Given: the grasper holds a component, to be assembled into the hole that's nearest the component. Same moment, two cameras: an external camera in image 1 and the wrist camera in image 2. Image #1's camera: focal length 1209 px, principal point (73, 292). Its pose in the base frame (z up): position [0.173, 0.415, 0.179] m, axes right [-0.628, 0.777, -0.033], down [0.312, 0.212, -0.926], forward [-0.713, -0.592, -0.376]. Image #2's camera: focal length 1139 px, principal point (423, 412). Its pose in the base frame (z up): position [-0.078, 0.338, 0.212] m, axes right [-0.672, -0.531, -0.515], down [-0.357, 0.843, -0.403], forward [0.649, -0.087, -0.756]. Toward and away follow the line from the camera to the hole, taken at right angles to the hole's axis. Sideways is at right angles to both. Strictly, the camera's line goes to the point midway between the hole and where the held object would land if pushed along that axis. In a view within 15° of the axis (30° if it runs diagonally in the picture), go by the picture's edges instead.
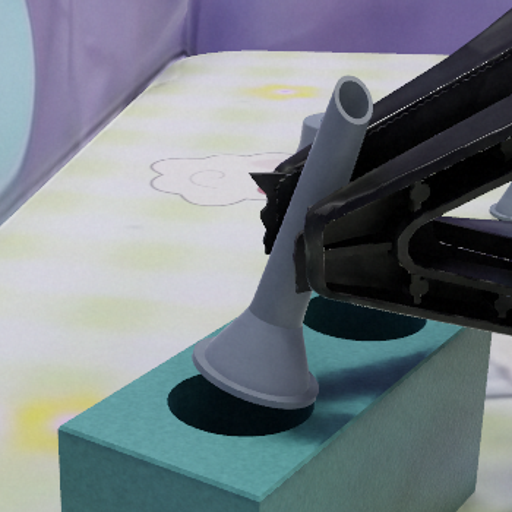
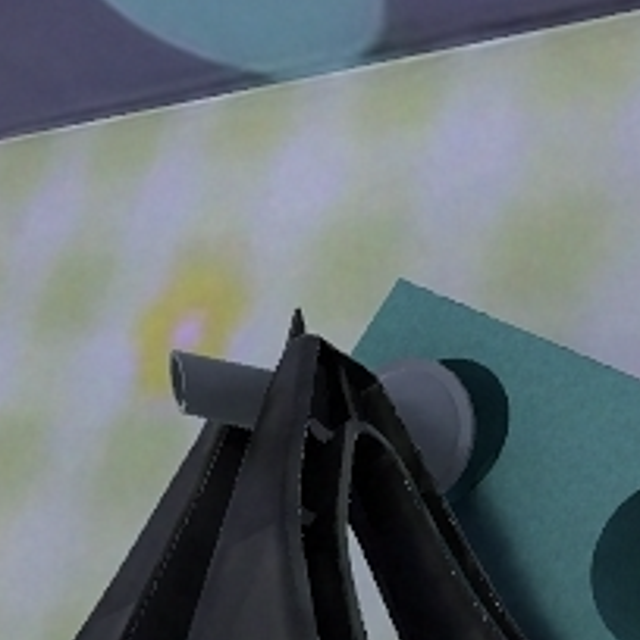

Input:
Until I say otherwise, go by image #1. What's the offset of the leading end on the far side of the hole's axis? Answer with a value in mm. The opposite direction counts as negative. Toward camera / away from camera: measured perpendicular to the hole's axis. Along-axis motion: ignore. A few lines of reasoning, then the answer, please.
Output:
Image #1: leading end at (254, 374), hole at (240, 401)
Image #2: leading end at (409, 432), hole at (435, 432)
Let g be the gap along the axis, d the offset away from image #1's camera, and s the offset to the right in image #1
s ≈ 2.1 mm
In image #1 it looks 4.3 mm out along the axis: 0.89 g + 0.46 d = 4.3
In image #2 it looks 2.9 mm out along the axis: 0.64 g - 0.61 d - 0.47 s = 2.9
Solving: g = 5.3 mm, d = -0.8 mm
So: -0.8

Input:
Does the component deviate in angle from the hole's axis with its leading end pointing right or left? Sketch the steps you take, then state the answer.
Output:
Leading end at (254, 374)
30 mm back along its center line: (317, 199)
If it were straight, that would be at (258, 191)
The difference has a component of 59.0 px right
At about 6.86 px/mm, that's 59.0 / 6.86 = 8.6 mm
Its rear end leans asin(8.6 / 30) = 17° that way, so its leading end points left
So: left

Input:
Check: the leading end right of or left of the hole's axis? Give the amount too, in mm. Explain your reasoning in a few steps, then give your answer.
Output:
Leading end at (254, 374), hole at (240, 401)
Gap along the axis ≈ 5.3 mm
Pushed straight in, it lands at (253, 404)
Its miss has a component of 13.4 px right
Scale that way ≈ 6.34 px/mm
Offset = 13.4 / 6.34 = 2.1 mm
So: right, 2.1 mm
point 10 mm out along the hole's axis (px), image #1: (241, 344)
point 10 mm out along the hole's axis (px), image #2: (397, 403)
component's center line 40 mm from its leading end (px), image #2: (213, 389)
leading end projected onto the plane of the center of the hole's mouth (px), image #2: (429, 446)
